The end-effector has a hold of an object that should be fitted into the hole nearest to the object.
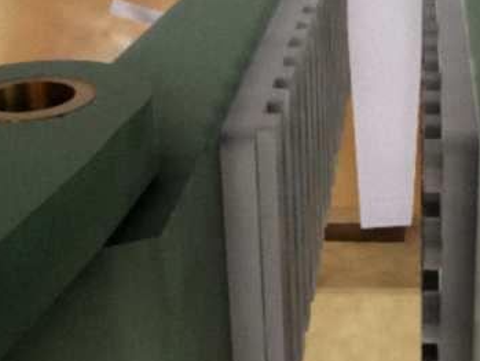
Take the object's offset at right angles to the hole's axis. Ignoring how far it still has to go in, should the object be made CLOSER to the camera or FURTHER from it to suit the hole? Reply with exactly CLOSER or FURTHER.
CLOSER
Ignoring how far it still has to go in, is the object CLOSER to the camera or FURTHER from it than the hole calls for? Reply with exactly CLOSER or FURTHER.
FURTHER
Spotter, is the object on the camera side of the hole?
No
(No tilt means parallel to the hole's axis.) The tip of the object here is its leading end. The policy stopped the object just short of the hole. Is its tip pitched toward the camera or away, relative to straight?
Its tip is pitched away from the camera.
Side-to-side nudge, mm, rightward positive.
-3.0 mm
